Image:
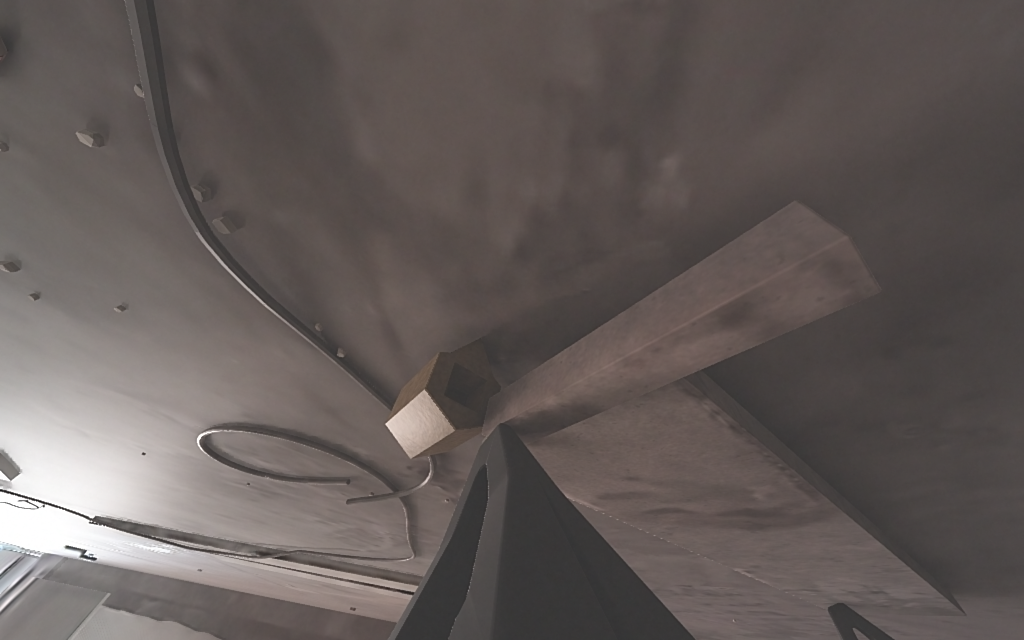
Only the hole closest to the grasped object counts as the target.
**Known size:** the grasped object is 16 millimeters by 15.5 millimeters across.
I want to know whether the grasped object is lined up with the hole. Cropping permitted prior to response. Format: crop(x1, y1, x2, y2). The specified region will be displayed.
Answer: crop(420, 300, 650, 530)
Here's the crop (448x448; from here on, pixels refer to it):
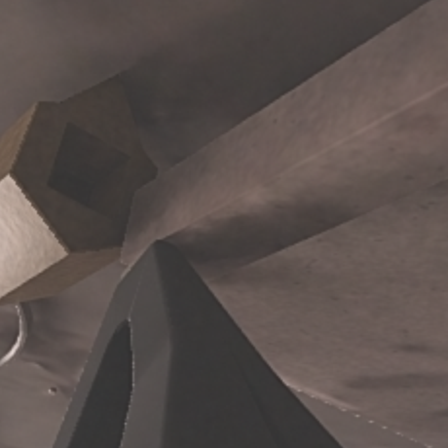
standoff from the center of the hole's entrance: 1.4 mm
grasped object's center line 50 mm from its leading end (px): (351, 137)
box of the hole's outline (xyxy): [46, 120, 131, 222]
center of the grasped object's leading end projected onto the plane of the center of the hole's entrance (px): (154, 243)
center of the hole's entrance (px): (92, 170)
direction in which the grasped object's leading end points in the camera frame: [-0.61, 0.52, 0.59]

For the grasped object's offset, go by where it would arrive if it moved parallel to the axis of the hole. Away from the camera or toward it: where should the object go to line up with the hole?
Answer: Toward it

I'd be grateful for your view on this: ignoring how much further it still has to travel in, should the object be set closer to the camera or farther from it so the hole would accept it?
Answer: closer
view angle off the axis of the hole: 41°
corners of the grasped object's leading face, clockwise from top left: (133, 191), (192, 223), (184, 293), (118, 261)
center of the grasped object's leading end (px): (158, 241)

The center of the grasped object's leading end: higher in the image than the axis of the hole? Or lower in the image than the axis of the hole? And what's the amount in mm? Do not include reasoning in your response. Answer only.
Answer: lower, 19.2 mm
